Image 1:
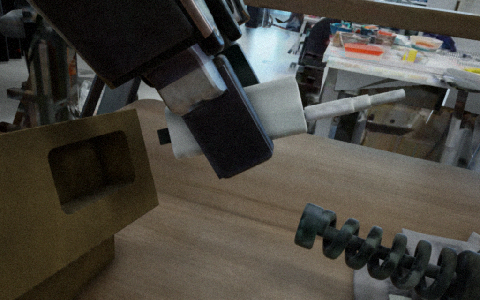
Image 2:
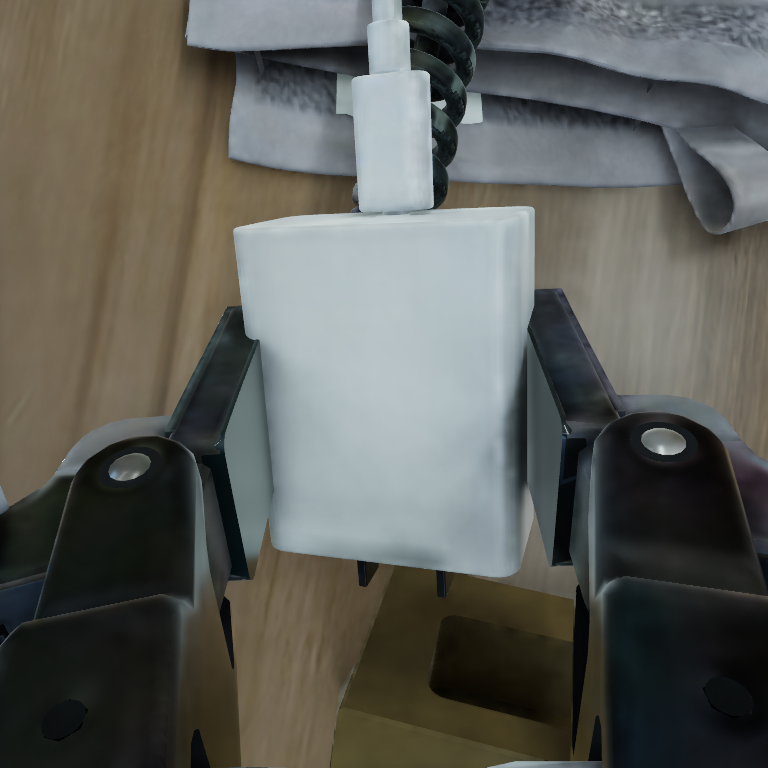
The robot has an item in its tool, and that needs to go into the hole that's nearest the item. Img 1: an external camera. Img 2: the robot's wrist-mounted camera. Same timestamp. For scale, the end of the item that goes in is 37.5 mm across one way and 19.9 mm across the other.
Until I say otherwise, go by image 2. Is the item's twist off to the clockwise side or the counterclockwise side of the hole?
clockwise

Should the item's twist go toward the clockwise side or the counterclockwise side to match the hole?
counterclockwise

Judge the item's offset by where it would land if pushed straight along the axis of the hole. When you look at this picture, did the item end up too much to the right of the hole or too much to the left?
left

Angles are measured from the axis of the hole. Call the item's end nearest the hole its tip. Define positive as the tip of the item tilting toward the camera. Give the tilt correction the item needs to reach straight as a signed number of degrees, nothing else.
3.0

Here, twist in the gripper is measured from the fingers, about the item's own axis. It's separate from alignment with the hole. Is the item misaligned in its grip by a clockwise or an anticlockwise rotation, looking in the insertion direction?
Clockwise

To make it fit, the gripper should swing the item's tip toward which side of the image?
Left
